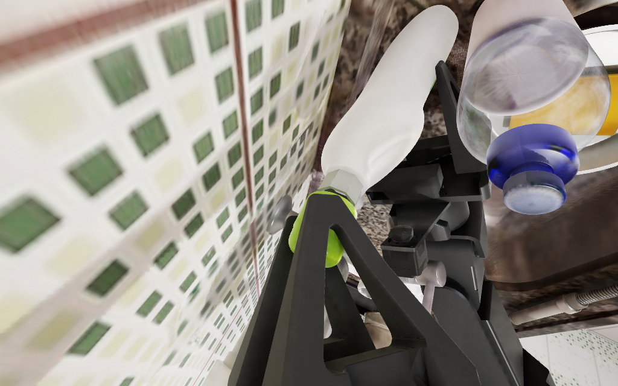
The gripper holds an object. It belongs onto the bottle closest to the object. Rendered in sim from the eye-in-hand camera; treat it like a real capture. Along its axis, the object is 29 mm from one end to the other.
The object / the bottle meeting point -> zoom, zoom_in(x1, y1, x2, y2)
zoom_in(270, 160, 370, 260)
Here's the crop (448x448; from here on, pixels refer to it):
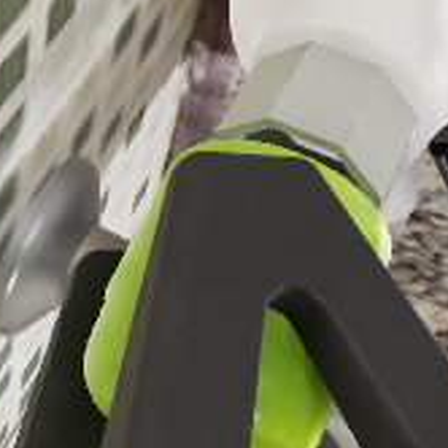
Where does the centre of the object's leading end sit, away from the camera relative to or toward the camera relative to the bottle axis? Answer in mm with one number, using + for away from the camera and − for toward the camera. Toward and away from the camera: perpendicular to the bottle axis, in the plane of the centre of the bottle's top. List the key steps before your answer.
Leading end at (277, 215), bottle at (291, 187)
Gap along the axis ≈ 3.1 mm
Pushed straight on, it lands at (288, 195)
Its miss has a component of 8.8 px away from the camera
Scale that way ≈ 5.27 px/mm
Offset = 8.8 / 5.27 = 1.7 mm
Answer: 1.7
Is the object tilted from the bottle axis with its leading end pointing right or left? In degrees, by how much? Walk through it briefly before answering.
Leading end at (277, 215)
10 mm back along its center line: (245, 287)
If it were straight, that would be at (241, 283)
The difference has a component of 5.7 px right
At about 9.48 px/mm, that's 5.7 / 9.48 = 0.6 mm
Its back end leans asin(0.6 / 10) = 3° that way, so its leading end points left
Answer: left, 3°
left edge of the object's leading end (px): (170, 165)
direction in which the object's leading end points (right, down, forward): [0.39, -0.74, 0.56]
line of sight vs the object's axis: 57°
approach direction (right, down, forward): [0.43, -0.69, 0.58]
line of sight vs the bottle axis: 54°
